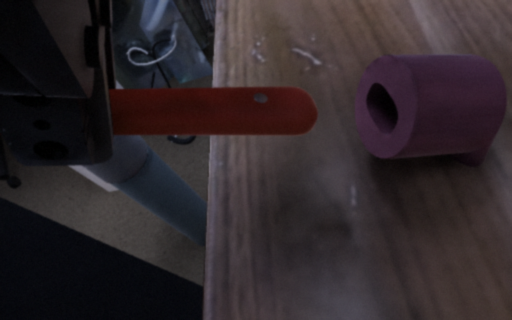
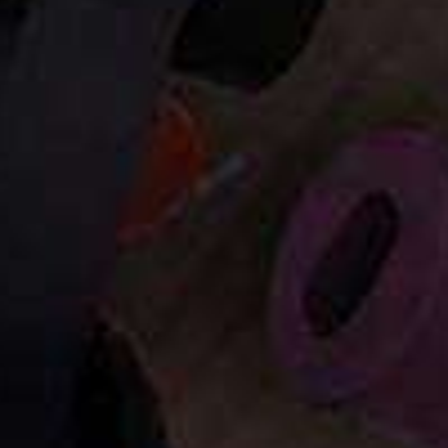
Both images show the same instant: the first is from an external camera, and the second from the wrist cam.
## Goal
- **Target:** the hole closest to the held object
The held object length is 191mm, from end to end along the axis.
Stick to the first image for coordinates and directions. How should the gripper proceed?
Swing the held object's rear end 2° toward the bottom of the picture, pivoting on its leading end. Shift the held object 1.6 mm nearer to the camera. Then guide it straight in.
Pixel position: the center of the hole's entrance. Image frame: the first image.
(381, 108)
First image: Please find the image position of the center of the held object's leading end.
(314, 110)
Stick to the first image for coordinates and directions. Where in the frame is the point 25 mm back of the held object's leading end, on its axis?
(237, 110)
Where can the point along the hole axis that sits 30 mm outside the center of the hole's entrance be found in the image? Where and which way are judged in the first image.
(295, 112)
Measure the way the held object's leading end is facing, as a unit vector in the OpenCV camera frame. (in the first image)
[0.96, -0.04, 0.27]
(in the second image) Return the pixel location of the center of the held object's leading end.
(181, 181)
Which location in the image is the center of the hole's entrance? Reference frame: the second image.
(350, 263)
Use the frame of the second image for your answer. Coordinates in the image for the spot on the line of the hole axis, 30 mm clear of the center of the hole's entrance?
(123, 174)
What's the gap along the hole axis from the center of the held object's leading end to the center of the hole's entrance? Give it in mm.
23.0 mm
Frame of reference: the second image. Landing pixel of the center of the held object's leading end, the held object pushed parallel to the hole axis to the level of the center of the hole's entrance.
(353, 250)
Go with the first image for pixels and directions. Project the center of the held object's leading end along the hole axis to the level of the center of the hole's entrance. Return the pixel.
(378, 107)
